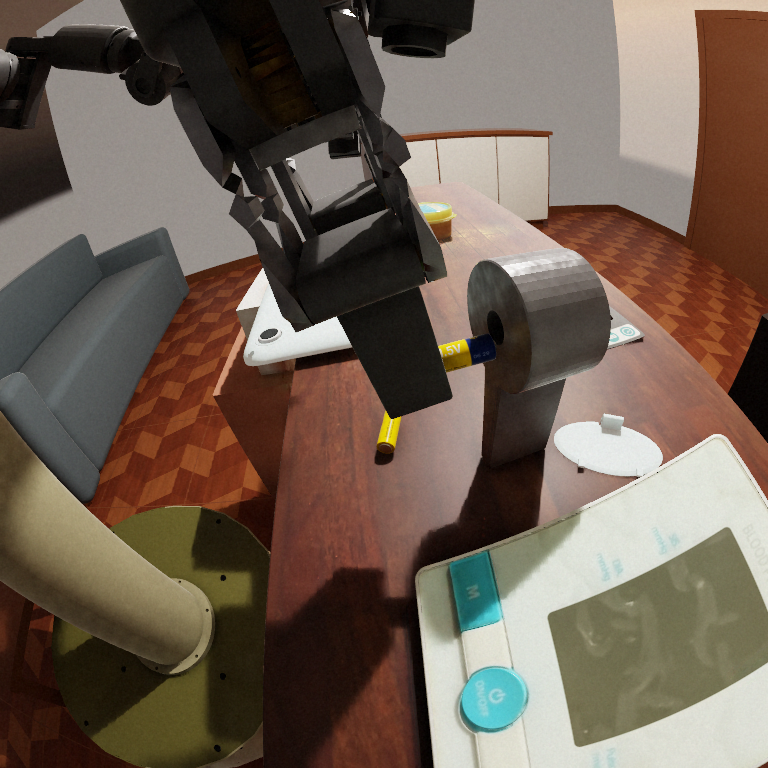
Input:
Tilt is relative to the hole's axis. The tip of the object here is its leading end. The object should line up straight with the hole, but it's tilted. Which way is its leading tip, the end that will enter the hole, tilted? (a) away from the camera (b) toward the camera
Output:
b

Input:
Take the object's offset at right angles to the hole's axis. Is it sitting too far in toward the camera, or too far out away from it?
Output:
Too far in toward the camera

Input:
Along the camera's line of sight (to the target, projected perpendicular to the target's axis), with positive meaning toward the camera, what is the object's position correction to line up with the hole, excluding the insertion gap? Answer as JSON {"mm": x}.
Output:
{"mm": -2.6}

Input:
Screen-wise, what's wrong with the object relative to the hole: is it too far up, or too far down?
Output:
It's too far down on the screen.
